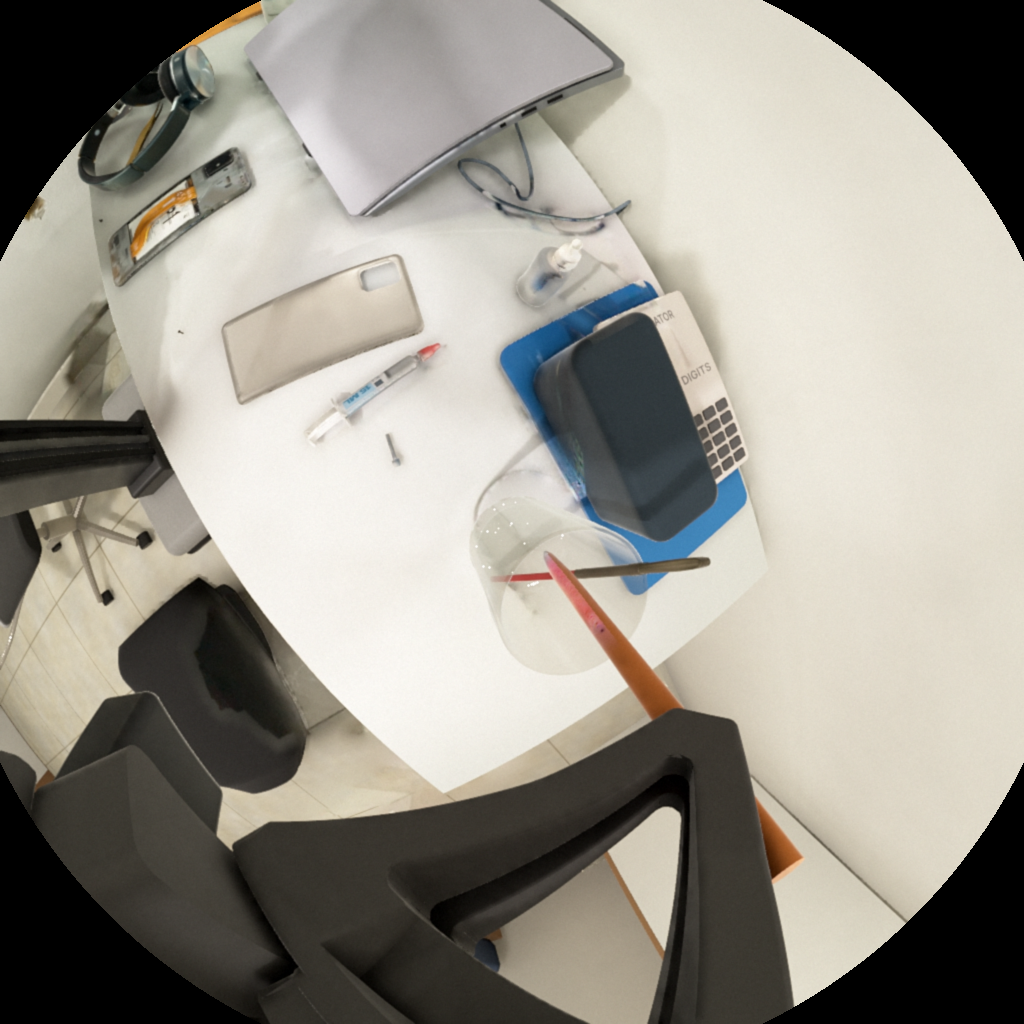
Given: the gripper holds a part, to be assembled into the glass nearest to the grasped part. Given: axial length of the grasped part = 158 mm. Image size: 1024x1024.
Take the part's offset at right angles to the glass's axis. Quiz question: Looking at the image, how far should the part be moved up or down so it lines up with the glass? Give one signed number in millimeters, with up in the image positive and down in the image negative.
-29.9 mm

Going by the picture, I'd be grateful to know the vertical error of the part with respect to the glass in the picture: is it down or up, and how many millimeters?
Up, 29.9 mm

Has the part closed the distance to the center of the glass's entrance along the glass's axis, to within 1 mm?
Yes

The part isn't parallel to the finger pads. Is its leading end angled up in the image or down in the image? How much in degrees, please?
0°

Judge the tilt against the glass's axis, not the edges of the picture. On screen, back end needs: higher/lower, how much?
Higher, 3°

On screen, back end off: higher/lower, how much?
Lower, 3°

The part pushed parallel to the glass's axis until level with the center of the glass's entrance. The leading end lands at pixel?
[545, 552]

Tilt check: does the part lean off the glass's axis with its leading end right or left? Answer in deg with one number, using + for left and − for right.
-4

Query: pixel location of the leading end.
[545, 552]

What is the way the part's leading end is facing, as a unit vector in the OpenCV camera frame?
[-0.17, -0.23, 0.96]

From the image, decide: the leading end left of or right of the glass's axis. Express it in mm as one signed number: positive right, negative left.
-18.2

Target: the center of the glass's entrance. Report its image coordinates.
[578, 606]
